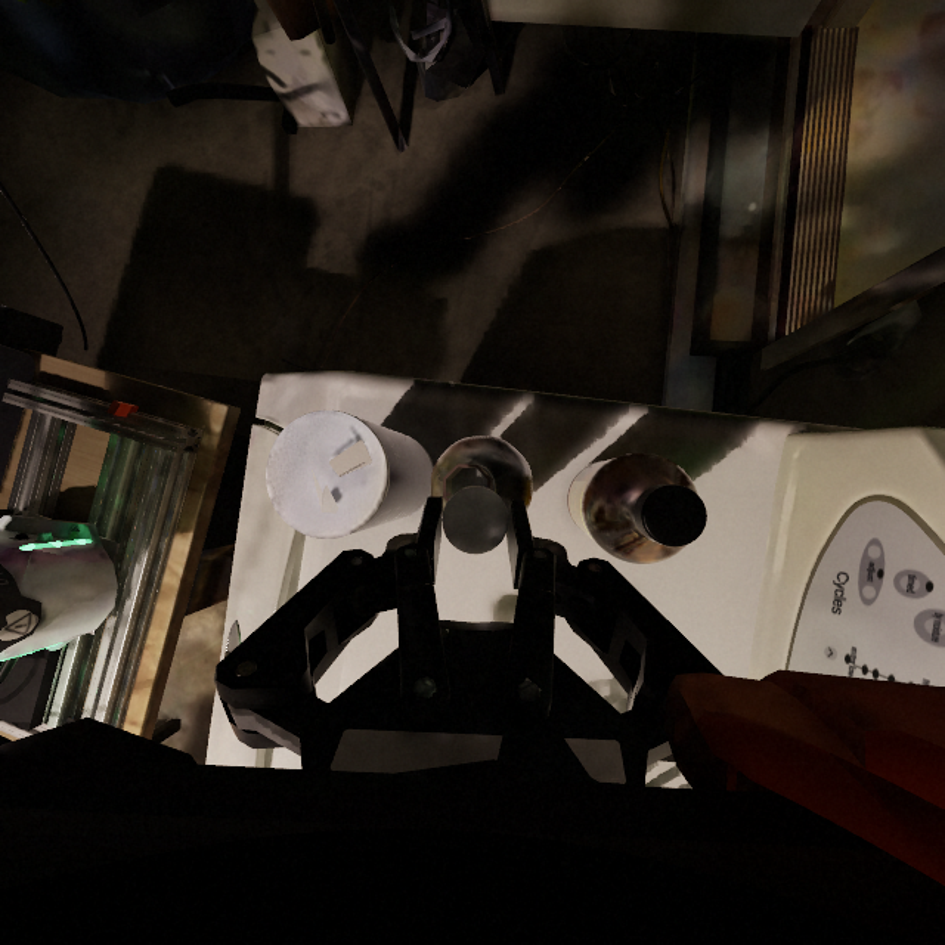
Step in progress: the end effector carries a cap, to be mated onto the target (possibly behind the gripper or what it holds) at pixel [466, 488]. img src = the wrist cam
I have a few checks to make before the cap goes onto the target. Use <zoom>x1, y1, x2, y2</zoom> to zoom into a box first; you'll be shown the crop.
<zoom>390, 440, 550, 600</zoom>
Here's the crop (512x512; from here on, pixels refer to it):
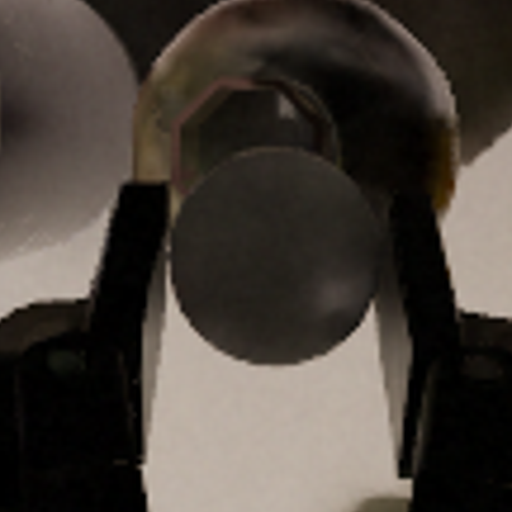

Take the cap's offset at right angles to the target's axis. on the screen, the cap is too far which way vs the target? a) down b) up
a

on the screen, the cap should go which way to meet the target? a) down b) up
b

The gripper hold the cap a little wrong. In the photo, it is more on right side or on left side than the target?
Right side
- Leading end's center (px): [273, 247]
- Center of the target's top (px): [246, 154]
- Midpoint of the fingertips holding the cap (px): [275, 237]
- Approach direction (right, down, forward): [0.13, 0.02, 0.99]

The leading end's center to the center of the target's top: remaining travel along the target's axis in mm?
Can't tell exactly from nearly end-on: probably 0 to 13 mm. A side view would settle it.
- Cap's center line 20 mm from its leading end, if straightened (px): [254, 259]
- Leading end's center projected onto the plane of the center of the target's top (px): [278, 244]
